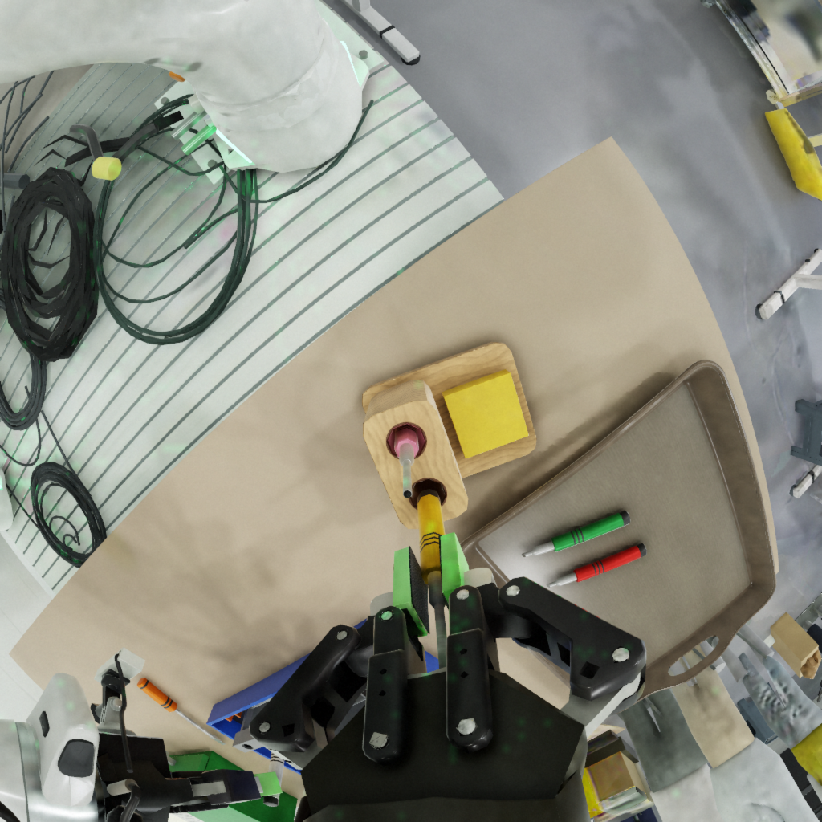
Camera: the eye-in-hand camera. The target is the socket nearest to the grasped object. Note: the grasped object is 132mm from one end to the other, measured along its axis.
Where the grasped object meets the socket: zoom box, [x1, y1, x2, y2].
[380, 460, 480, 560]
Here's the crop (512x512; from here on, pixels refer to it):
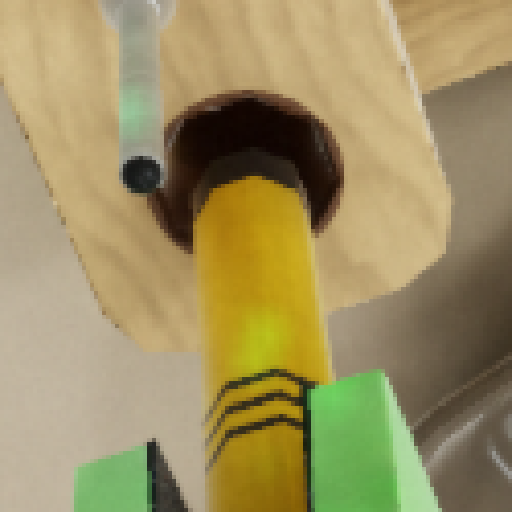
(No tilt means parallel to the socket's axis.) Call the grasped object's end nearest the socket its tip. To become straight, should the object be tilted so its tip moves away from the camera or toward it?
It should be tilted so its tip moves away from the camera.
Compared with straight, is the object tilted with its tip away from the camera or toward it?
It's tilted with its tip toward the camera.
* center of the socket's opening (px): (244, 180)
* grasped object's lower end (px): (249, 193)
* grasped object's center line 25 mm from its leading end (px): (260, 304)
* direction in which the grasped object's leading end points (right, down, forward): [-0.01, -0.31, 0.95]
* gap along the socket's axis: 0.0027 m
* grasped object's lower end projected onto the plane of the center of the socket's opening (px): (248, 183)
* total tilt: 2°
